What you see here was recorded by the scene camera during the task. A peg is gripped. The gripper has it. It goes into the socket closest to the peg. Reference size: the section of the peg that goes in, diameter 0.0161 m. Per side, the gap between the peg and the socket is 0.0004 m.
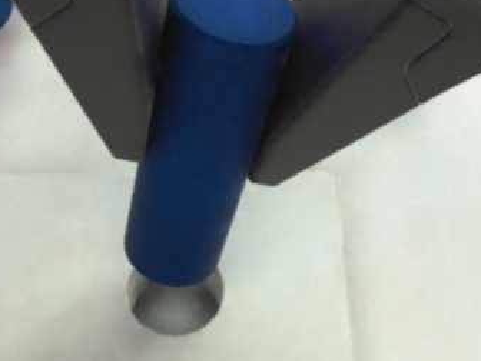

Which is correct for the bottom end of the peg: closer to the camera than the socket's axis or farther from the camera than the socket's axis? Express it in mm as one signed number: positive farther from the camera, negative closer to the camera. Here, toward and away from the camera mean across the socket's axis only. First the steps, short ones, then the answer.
Bottom at (172, 249), socket at (175, 289)
Gap along the axis ≈ 12.7 mm
Pushed straight in, it lands at (173, 280)
Its miss has a component of 9.3 px farther from the camera
Scale that way ≈ 5.15 px/mm
Offset = 9.3 / 5.15 = 1.8 mm
So: 1.8
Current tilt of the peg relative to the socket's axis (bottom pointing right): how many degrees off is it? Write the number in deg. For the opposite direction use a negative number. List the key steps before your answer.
Bottom at (172, 249)
30 mm back along its center line: (205, 118)
If it were straight, that would be at (168, 149)
The difference has a component of 38.9 px right
At about 7.43 px/mm, that's 38.9 / 7.43 = 5.2 mm
Its back end leans asin(5.2 / 30) = 10° that way, so its bottom points left
So: -10
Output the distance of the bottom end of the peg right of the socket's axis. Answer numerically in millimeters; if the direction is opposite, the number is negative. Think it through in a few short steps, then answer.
Bottom at (172, 249), socket at (175, 289)
Gap along the axis ≈ 12.7 mm
Pushed straight in, it lands at (173, 280)
Its miss has a component of 1.7 px left
Scale that way ≈ 5.65 px/mm
Offset = 1.7 / 5.65 = 0.3 mm
So: -0.3
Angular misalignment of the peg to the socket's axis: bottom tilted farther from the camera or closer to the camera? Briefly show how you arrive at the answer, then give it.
If it were straight, the peg would be seen about 26° from end-on
It's seen about 38° from end-on
Its back end leans 38 - 26 = 12° farther from the camera, so its bottom points closer to the camera
So: closer
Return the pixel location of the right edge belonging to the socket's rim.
(223, 287)
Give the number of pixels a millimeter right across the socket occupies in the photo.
5.7
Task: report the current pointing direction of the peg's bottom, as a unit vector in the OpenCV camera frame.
[-0.23, 0.61, 0.76]
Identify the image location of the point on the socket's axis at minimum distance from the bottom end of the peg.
(174, 259)
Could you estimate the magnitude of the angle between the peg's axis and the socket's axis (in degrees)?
15°
